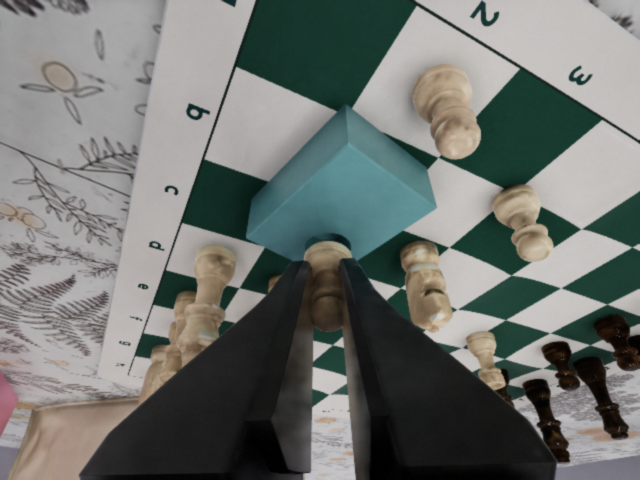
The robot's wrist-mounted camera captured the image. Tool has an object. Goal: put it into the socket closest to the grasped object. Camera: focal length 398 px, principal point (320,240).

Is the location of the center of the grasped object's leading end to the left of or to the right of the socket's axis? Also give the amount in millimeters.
0 mm
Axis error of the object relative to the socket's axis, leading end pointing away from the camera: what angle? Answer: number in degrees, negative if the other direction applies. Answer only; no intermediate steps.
9
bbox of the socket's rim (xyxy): [304, 232, 351, 262]
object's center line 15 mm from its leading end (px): (328,291)
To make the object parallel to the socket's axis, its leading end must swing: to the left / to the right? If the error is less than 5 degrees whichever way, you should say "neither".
neither
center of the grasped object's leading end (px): (327,258)
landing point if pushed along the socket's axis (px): (327,236)
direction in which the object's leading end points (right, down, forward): [0.01, -0.66, 0.75]
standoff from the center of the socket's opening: 10 mm
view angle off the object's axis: 44 degrees
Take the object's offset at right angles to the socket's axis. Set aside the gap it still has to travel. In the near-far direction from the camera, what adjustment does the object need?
Move it farther from the camera.
